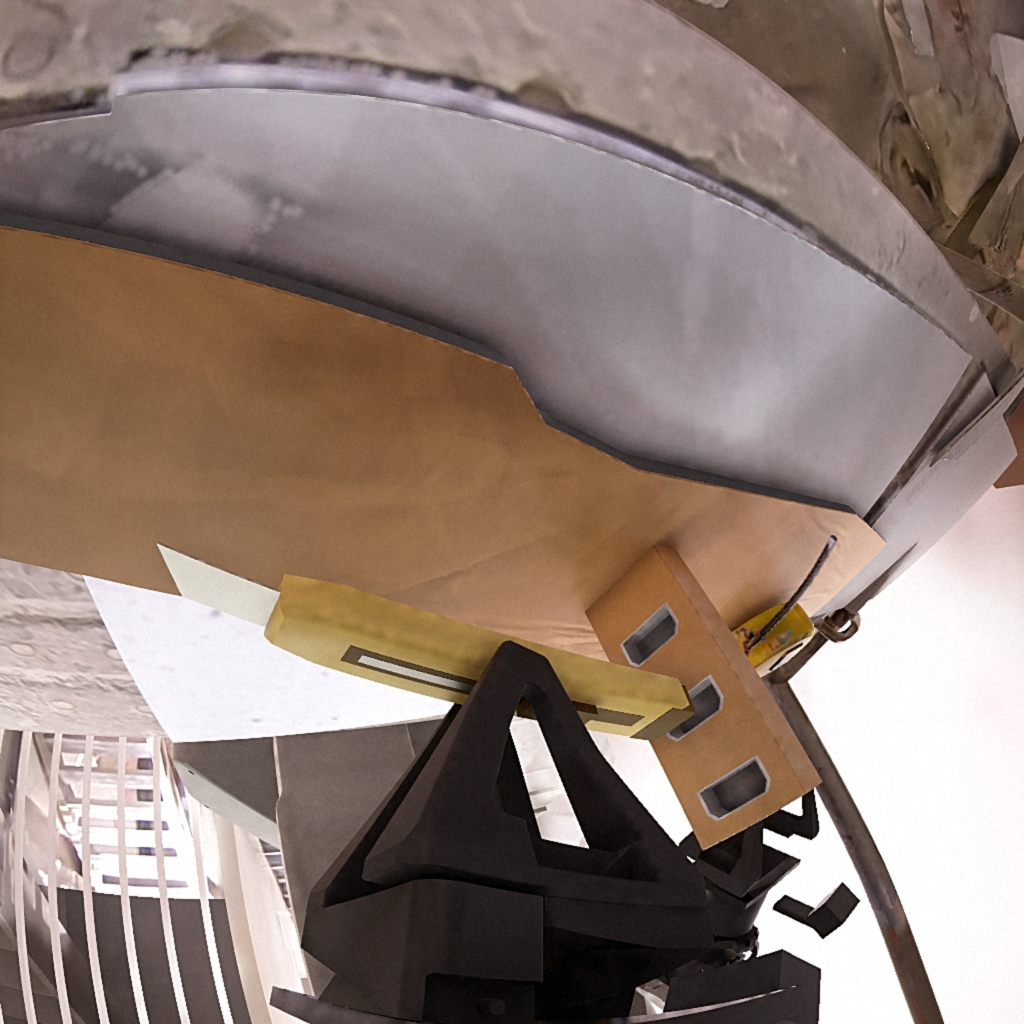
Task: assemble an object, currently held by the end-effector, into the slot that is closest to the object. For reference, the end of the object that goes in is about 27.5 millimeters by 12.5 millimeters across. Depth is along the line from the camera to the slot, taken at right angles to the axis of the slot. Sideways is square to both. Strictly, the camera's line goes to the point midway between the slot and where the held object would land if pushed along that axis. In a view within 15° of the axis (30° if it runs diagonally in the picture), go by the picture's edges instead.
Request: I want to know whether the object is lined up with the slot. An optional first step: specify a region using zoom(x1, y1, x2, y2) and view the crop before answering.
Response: zoom(560, 620, 780, 840)
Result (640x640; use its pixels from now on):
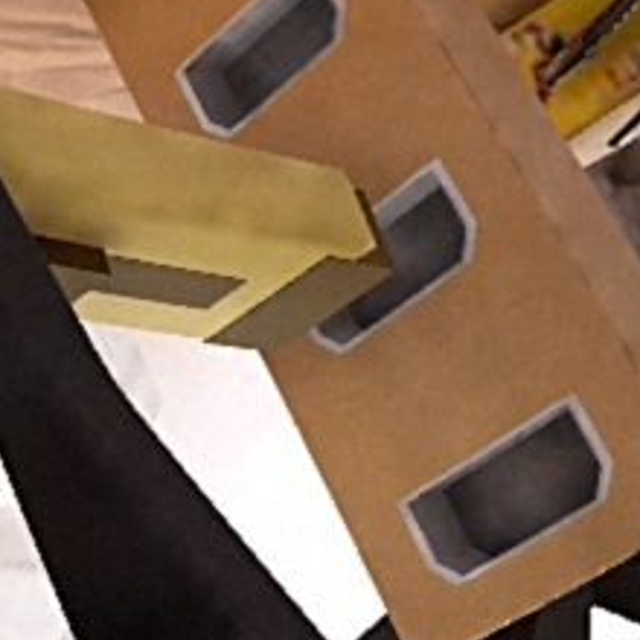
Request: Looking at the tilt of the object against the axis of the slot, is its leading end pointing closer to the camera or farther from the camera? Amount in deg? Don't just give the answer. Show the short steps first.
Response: If it were straight, the object would be seen about 34° from end-on
It's seen about 39° from end-on
Its rear end leans 39 - 34 = 5° farther from the camera, so its leading end points closer to the camera
Answer: closer, 5°
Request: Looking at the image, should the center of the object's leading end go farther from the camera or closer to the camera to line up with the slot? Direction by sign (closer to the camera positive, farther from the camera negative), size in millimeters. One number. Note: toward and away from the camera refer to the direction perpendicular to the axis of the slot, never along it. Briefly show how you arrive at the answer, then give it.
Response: Leading end at x=319, y=273, slot at x=381, y=263
Gap along the axis ≈ 15.1 mm
Pushed straight in, it lands at x=378, y=265
Its miss has a component of 2.9 px farther from the camera
Scale that way ≈ 6.01 px/mm
Offset = 2.9 / 6.01 = 0.5 mm
Answer: 0.5
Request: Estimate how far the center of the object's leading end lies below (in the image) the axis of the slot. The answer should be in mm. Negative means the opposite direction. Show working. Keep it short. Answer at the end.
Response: Leading end at x=319, y=273, slot at x=381, y=263
Gap along the axis ≈ 15.1 mm
Pushed straight in, it lands at x=378, y=265
Its miss has a component of 1.2 px down in the image
Scale that way ≈ 6.93 px/mm
Offset = 1.2 / 6.93 = 0.2 mm
Answer: 0.2
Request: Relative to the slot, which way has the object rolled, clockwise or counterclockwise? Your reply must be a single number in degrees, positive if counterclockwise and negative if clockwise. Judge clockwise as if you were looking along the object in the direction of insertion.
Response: -1
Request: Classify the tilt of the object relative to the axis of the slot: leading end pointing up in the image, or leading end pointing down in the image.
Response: down
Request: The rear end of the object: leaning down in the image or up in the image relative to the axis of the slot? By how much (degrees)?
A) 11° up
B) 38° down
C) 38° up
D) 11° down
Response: A
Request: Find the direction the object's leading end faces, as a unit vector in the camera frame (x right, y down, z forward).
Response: [0.81, 0.37, 0.45]
